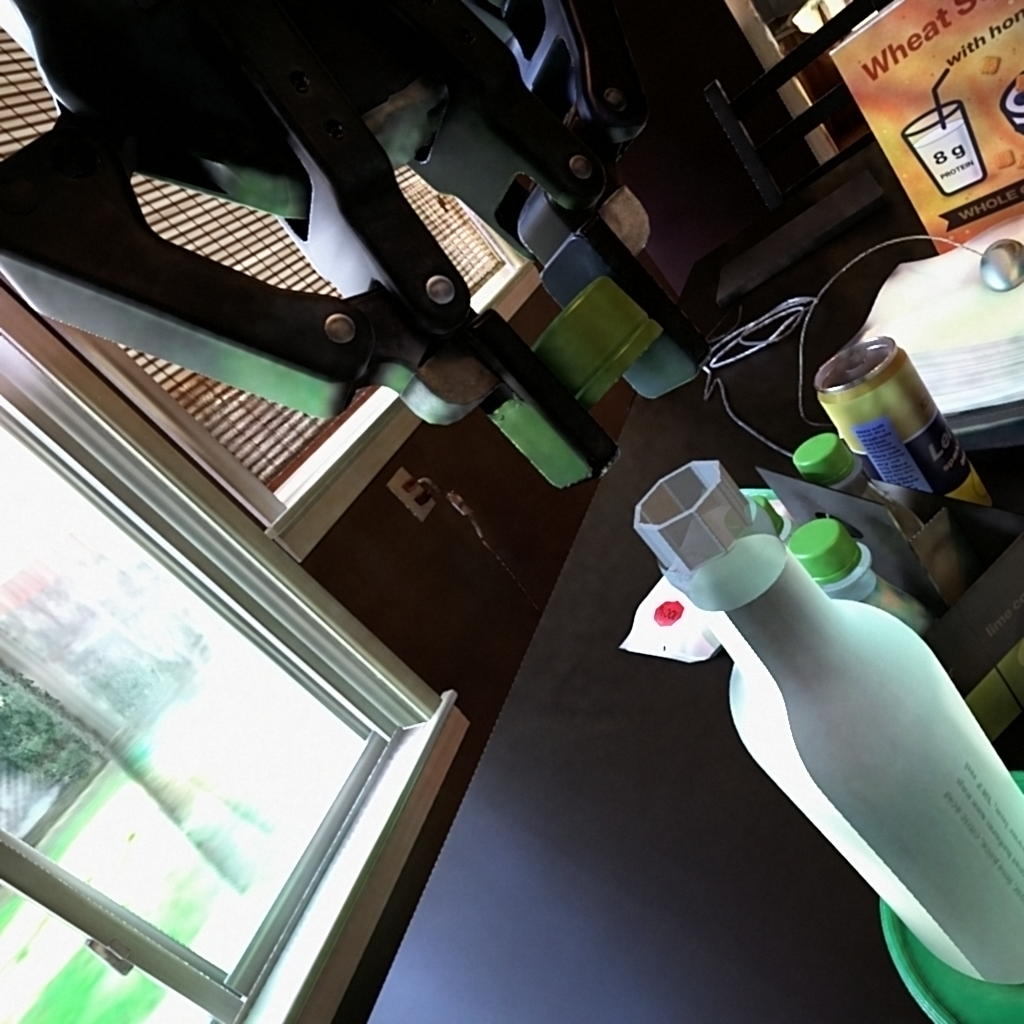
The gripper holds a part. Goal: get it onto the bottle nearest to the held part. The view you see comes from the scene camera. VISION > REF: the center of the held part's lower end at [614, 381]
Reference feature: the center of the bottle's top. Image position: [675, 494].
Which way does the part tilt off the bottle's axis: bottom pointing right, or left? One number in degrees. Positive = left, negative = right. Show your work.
Bottom at [614, 381]
10 mm back along its center line: [579, 347]
If it were straight, that would be at [585, 342]
The difference has a component of 7.6 px left
At about 5.12 px/mm, that's 7.6 / 5.12 = 1.5 mm
Its back end leans asin(1.5 / 10) = 9° that way, so its bottom points right
Answer: -9
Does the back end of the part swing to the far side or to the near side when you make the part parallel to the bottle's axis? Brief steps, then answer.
If it were straight, the part would be seen about 75° from end-on
It's seen about 89° from end-on
Its back end leans 89 - 75 = 14° to the far side, so its bottom points to the near side
Answer: near side
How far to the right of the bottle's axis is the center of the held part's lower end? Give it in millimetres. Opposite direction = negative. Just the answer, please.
4.1
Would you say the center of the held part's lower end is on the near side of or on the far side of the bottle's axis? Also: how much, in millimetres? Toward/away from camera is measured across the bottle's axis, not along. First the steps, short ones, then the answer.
Bottom at [614, 381], bottle at [675, 494]
Gap along the axis ≈ 26.8 mm
Pushed straight on, it lands at [687, 477]
Its miss has a component of 6.6 px to the far side
Scale that way ≈ 1.98 px/mm
Offset = 6.6 / 1.98 = 3.3 mm
Answer: far side, 3.3 mm
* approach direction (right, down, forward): [0.63, 0.71, 0.30]
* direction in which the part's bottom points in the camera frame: [0.73, 0.68, 0.04]
